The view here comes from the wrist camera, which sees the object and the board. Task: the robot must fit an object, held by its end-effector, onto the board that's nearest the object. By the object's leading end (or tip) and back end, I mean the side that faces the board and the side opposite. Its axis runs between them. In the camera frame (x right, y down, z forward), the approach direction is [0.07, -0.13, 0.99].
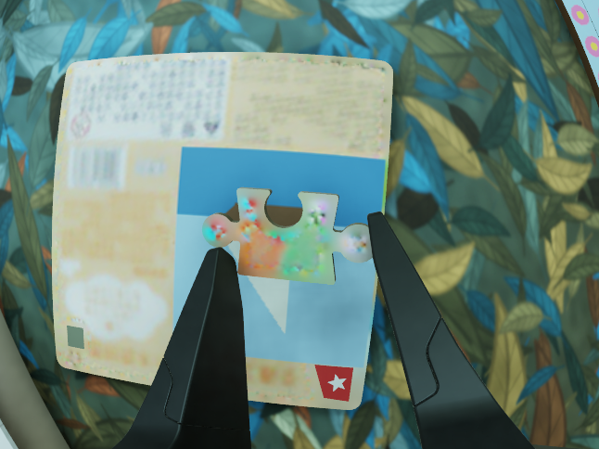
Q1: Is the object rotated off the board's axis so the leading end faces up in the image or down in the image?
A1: up
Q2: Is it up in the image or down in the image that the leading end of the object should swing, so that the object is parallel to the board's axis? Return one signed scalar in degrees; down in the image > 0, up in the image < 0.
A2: 11
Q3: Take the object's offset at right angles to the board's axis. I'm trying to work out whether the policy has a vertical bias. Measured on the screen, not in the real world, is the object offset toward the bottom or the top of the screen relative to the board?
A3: Bottom
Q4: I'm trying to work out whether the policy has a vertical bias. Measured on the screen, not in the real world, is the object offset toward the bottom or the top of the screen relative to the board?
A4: Bottom
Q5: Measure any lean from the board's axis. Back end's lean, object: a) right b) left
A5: b
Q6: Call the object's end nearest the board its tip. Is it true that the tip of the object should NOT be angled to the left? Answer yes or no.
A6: no
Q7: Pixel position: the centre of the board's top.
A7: (198, 226)
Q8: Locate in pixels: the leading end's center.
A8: (288, 234)
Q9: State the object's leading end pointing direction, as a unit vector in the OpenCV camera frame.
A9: [0.21, -0.31, 0.93]
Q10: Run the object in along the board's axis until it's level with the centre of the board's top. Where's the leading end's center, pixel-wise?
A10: (296, 228)
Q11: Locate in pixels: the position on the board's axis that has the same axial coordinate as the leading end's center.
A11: (162, 232)
